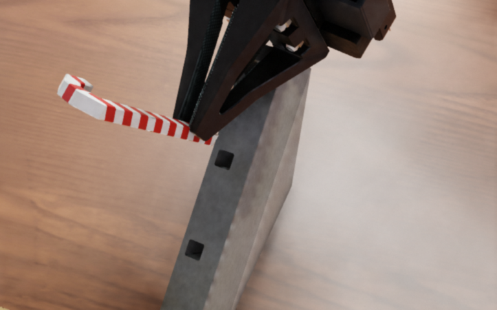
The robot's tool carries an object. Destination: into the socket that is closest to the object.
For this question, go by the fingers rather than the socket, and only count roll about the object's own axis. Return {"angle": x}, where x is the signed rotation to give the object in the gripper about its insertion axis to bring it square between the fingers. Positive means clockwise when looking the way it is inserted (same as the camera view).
{"angle": -7.8}
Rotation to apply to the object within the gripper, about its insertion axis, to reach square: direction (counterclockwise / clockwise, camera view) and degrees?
counterclockwise, 7.8°
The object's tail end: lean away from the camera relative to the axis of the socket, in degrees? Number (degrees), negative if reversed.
5.9
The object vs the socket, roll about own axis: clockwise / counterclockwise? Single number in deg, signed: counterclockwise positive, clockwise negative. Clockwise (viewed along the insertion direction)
-16.0
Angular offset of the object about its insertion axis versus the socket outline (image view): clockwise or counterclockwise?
clockwise
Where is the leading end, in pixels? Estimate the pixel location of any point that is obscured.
x=211, y=137
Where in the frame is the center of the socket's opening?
x=224, y=159
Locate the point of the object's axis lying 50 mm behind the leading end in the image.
x=154, y=122
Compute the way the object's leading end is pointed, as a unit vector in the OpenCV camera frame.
[0.44, 0.10, 0.89]
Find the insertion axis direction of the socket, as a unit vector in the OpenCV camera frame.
[0.35, 0.08, 0.93]
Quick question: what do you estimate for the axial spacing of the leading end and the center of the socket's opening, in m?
0.0239 m
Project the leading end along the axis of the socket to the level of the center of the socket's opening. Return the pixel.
x=229, y=142
